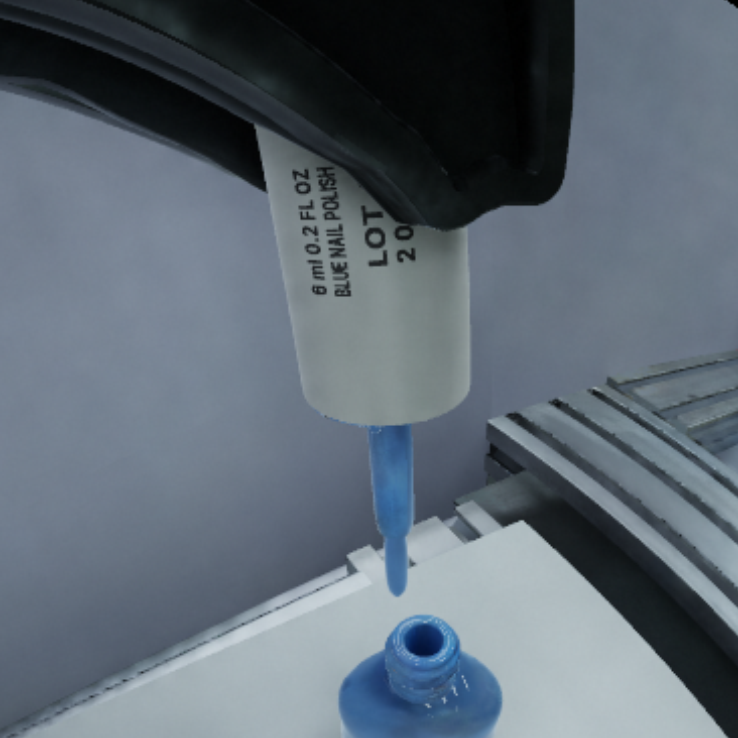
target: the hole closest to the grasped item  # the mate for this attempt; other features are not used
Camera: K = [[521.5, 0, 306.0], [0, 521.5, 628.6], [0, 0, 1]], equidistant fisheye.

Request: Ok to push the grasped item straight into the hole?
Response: No. Swing the grasped item's tail end 2° away from the camera, pivoting on its lower end. Shift the grasped item 4.1 mm right. Then guide it straight in.
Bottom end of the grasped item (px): (397, 593)
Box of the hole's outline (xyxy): [404, 624, 442, 655]
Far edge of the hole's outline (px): (423, 623)
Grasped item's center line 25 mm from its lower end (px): (391, 454)
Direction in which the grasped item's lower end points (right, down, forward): [0.16, 0.56, 0.81]
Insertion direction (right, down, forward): [0.15, 0.60, 0.79]
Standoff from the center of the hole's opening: 10.2 mm
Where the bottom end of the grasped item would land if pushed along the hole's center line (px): (398, 634)
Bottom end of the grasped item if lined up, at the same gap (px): (425, 598)
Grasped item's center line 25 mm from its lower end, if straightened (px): (390, 449)
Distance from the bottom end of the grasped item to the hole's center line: 4.2 mm
